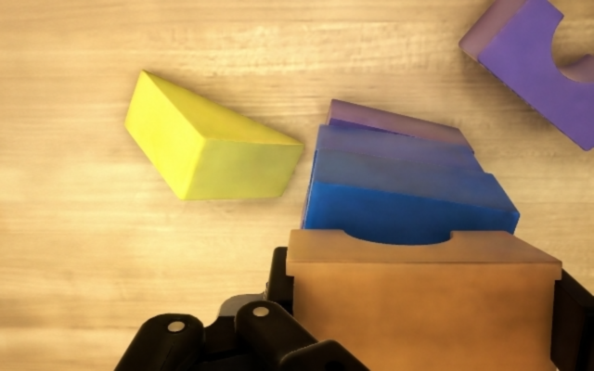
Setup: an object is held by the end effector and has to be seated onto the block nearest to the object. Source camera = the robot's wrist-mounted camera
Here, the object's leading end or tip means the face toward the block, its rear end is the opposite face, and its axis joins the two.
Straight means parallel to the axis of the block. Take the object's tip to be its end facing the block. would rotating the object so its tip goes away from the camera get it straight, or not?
no

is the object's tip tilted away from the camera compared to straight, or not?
yes

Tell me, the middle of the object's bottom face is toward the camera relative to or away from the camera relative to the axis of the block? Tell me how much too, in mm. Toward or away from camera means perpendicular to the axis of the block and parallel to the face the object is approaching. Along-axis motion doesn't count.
Toward, 11.6 mm

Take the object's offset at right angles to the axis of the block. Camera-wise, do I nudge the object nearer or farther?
farther

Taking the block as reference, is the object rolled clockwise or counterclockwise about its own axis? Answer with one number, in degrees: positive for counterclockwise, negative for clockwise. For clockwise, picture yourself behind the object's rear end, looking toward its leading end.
8

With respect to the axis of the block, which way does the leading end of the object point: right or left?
Left
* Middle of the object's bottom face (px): (396, 281)
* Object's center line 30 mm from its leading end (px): (415, 315)
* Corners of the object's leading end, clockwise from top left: (290, 228), (506, 230), (499, 332), (290, 330)
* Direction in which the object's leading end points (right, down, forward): [0.01, -0.14, 0.99]

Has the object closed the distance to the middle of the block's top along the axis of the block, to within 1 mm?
No
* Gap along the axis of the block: 16.6 mm
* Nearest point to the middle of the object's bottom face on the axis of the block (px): (398, 307)
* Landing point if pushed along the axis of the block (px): (391, 255)
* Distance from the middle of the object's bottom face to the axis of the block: 11.7 mm
